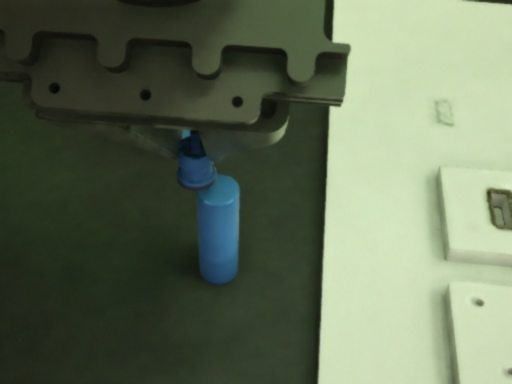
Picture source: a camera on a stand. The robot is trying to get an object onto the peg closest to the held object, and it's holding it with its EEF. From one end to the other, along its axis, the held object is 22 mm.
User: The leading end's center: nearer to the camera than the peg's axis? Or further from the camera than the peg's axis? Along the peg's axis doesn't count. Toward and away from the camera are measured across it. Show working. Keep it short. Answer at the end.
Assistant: Leading end at (196, 178), peg at (217, 188)
Gap along the axis ≈ 4.7 mm
Pushed straight on, it lands at (197, 187)
Its miss has a component of 2.2 px further from the camera
Scale that way ≈ 1.95 px/mm
Offset = 2.2 / 1.95 = 1.1 mm
Answer: Further
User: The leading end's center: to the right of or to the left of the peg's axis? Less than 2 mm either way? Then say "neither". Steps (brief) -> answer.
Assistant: Leading end at (196, 178), peg at (217, 188)
Gap along the axis ≈ 4.7 mm
Pushed straight on, it lands at (197, 187)
Its miss has a component of 20.7 px to the left
Scale that way ≈ 2.72 px/mm
Offset = 20.7 / 2.72 = 7.6 mm
Answer: Left
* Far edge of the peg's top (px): (217, 173)
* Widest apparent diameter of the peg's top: 43 px
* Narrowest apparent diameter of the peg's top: 31 px
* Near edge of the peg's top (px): (218, 204)
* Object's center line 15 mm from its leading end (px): (195, 146)
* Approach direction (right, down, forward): [-0.03, 0.69, 0.72]
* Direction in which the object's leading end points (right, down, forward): [-0.04, 0.72, 0.69]
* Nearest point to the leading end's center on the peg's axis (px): (217, 179)
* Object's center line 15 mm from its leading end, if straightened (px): (195, 147)
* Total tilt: 3°
